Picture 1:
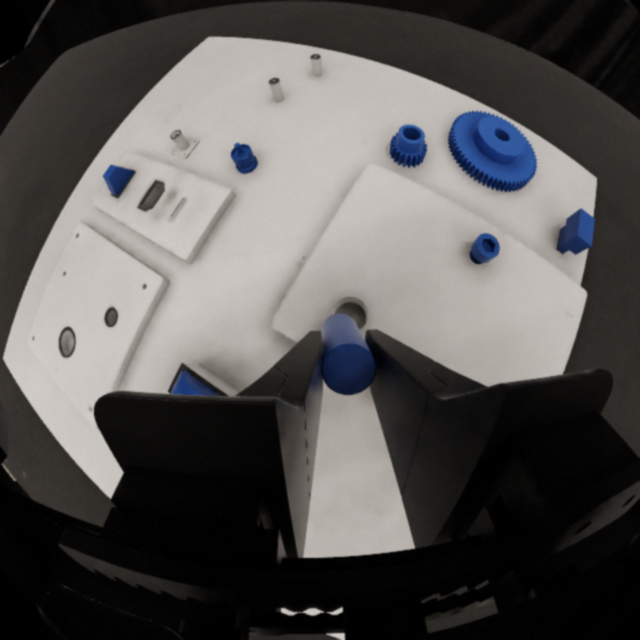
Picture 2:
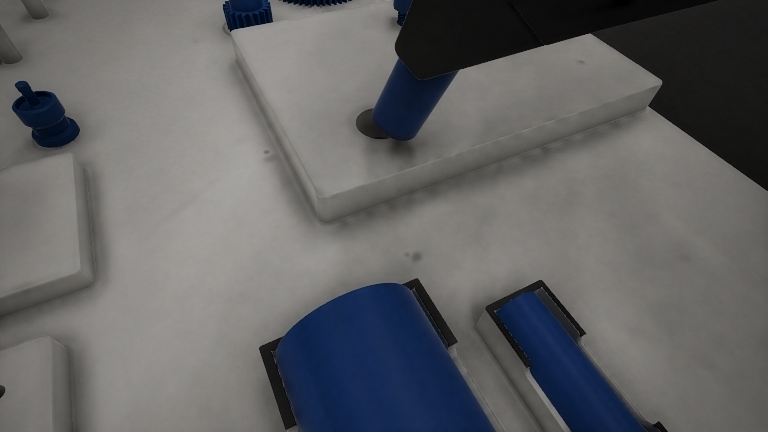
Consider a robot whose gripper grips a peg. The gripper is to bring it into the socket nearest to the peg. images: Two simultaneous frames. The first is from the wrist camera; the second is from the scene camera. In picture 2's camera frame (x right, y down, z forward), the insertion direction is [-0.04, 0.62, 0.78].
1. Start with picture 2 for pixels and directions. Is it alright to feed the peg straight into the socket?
No. Swing the peg's upper end 19 degrees to the left and 6 degrees further from the camera, pivoting on its lower end. Shift the peg 4.9 mm to the left and 8.5 mm further from the camera. Then slide it straight in.
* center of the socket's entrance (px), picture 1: [350, 314]
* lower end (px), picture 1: [339, 330]
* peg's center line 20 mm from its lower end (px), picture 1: [342, 343]
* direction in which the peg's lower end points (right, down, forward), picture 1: [0.00, -0.20, 0.98]
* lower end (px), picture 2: [394, 122]
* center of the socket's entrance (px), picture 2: [380, 122]
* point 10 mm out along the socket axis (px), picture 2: [381, 98]
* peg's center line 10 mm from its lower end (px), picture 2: [407, 100]
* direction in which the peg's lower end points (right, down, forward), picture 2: [-0.37, 0.49, 0.79]
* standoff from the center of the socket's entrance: 7.3 mm
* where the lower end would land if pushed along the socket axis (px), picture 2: [393, 139]
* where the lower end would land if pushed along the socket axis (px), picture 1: [340, 332]

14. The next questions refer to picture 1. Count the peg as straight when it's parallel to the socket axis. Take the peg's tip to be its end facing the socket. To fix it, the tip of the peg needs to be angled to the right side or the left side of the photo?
It needs to be angled to the right side.

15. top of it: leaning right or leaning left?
right
